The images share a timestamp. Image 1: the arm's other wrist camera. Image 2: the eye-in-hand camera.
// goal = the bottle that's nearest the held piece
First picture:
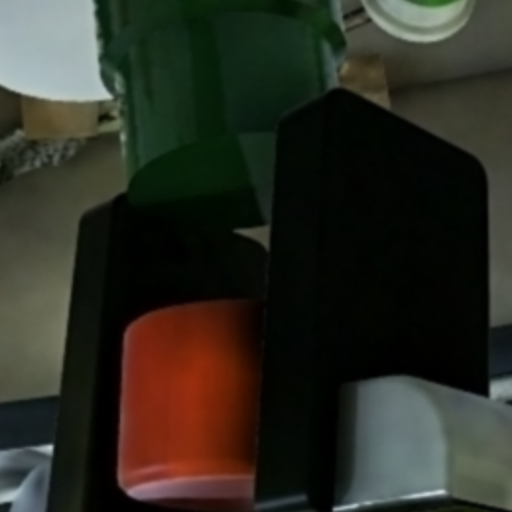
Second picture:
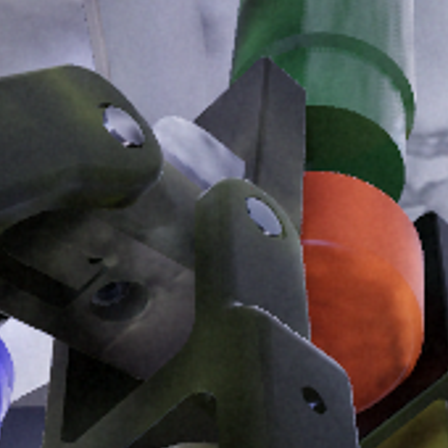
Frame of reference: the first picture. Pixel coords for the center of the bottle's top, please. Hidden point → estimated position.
[239, 186]

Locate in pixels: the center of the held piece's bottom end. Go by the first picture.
[259, 338]

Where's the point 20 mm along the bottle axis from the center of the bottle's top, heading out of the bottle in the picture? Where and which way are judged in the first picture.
[263, 376]

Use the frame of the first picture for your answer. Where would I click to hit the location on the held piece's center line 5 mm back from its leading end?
[258, 389]

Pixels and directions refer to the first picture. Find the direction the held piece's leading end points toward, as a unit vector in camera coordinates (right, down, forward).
[0.02, -0.96, 0.27]

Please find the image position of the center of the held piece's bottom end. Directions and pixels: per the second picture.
[316, 261]

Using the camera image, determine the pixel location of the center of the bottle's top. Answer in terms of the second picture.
[317, 176]

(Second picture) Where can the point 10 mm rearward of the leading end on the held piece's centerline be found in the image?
[311, 309]

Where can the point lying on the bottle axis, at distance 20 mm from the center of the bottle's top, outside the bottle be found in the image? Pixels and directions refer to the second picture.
[312, 281]

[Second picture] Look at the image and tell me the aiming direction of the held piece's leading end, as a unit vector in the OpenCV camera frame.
[0.09, -0.54, 0.84]

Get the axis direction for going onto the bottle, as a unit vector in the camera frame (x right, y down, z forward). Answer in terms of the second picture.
[0.06, -0.65, 0.75]

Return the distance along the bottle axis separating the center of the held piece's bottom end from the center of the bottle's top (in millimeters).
16.3 mm

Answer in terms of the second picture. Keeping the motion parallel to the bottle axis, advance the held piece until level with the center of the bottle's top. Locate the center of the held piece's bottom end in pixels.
[319, 177]

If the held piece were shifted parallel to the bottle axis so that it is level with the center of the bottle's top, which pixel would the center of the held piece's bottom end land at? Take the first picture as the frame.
[240, 184]

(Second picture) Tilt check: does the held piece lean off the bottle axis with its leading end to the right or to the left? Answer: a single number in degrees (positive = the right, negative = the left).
+2

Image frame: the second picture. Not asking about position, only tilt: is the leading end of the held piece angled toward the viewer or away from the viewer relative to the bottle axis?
away

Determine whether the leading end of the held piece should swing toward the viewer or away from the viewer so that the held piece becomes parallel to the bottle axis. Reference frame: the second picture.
toward

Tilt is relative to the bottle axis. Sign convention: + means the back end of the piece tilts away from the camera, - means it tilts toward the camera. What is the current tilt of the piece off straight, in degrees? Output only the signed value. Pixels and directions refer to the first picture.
+2
